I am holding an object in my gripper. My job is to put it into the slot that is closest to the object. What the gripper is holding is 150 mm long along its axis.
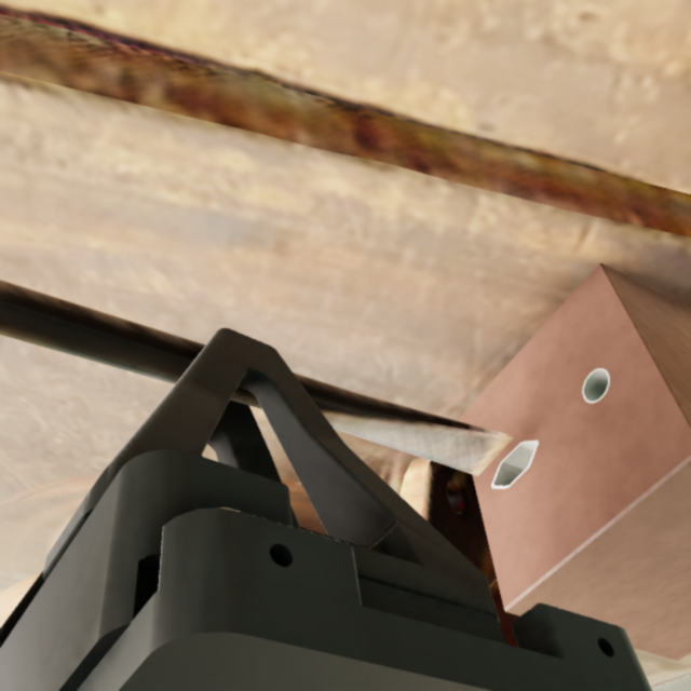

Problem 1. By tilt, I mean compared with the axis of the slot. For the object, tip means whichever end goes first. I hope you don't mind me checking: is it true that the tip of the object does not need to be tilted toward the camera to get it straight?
No
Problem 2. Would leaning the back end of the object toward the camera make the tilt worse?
Yes
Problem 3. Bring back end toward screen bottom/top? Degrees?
Toward screen top, 3°
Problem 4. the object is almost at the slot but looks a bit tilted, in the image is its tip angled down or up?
its tip is angled up.
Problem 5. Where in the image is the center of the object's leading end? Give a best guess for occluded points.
[494, 456]
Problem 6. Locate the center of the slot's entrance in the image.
[514, 465]
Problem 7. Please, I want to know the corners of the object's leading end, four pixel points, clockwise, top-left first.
[511, 434], [513, 438], [477, 477], [475, 473]
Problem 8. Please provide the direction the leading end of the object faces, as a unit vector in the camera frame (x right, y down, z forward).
[0.83, 0.29, 0.48]
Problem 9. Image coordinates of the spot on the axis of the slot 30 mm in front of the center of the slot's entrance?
[425, 432]
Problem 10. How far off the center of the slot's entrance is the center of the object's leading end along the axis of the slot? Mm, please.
7.3 mm
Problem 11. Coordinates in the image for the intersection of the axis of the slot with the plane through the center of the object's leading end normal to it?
[493, 457]
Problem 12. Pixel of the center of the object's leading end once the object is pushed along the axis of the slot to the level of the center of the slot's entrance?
[515, 463]
